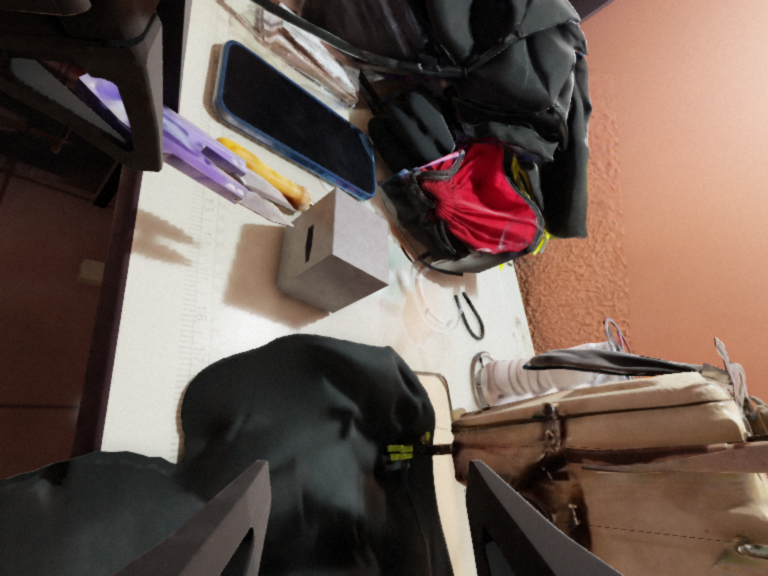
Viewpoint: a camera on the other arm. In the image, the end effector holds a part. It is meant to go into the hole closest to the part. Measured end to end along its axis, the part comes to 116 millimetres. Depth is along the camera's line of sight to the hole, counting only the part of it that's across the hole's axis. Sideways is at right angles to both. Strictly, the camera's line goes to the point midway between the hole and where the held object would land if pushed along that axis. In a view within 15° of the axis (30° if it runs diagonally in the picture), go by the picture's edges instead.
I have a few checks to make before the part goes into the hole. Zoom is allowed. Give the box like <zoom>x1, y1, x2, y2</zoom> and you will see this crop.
<zoom>150, 60, 390, 300</zoom>
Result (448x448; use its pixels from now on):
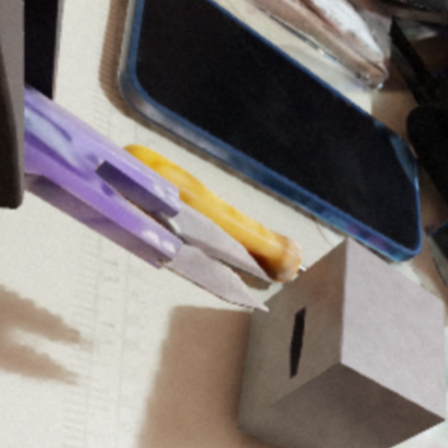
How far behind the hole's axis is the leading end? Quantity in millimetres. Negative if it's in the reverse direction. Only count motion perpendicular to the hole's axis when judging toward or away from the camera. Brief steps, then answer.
Leading end at (270, 298), hole at (296, 342)
Gap along the axis ≈ 22.6 mm
Pushed straight in, it lands at (323, 328)
Its miss has a component of 17.2 px toward the viewer
Scale that way ≈ 1.32 px/mm
Offset = 17.2 / 1.32 = 13.0 mm
Final answer: -13.0
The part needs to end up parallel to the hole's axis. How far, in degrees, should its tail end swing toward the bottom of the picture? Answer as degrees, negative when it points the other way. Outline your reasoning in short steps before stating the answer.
Leading end at (270, 298)
50 mm back along its center line: (133, 208)
If it were straight, that would be at (126, 216)
The difference has a component of 9.8 px toward the top of the picture
At about 3.5 px/mm, that's 9.8 / 3.5 = 2.8 mm
Its tail end leans asin(2.8 / 50) = 3° that way, so its leading end points toward the bottom of the picture
Final answer: 3
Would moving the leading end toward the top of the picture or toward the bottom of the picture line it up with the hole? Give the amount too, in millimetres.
9.1 mm down
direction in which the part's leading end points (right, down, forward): [0.63, 0.40, 0.67]
